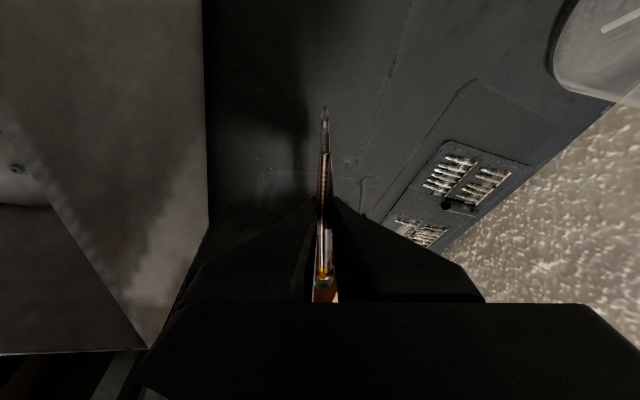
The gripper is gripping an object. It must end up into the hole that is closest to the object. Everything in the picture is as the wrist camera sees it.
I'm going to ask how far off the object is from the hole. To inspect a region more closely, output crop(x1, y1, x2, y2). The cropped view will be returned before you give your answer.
crop(270, 220, 370, 320)
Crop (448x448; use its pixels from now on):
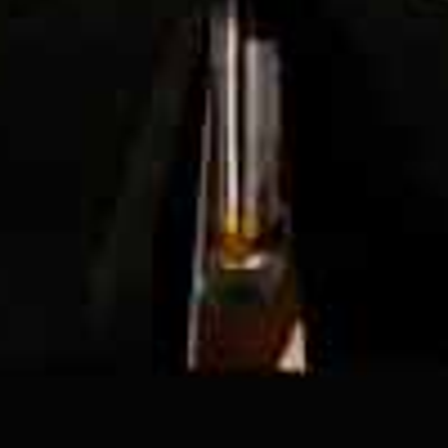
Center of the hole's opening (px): [235, 261]
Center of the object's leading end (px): [245, 235]
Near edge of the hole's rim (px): [236, 306]
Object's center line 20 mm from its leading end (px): [245, 150]
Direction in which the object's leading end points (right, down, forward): [0.01, 0.83, 0.55]
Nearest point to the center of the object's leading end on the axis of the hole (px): [235, 245]
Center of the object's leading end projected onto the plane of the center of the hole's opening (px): [245, 251]
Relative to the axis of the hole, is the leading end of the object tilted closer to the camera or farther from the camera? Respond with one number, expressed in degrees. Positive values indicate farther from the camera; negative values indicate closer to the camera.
-6
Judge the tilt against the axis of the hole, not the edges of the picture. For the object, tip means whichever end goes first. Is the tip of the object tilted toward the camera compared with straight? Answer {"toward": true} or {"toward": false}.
{"toward": true}
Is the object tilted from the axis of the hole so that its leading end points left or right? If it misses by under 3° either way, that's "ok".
ok
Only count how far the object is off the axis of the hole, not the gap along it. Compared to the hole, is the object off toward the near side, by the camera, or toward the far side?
Toward the far side, 2 mm.
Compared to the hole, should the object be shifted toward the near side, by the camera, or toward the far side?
Toward the near side, 2 mm.
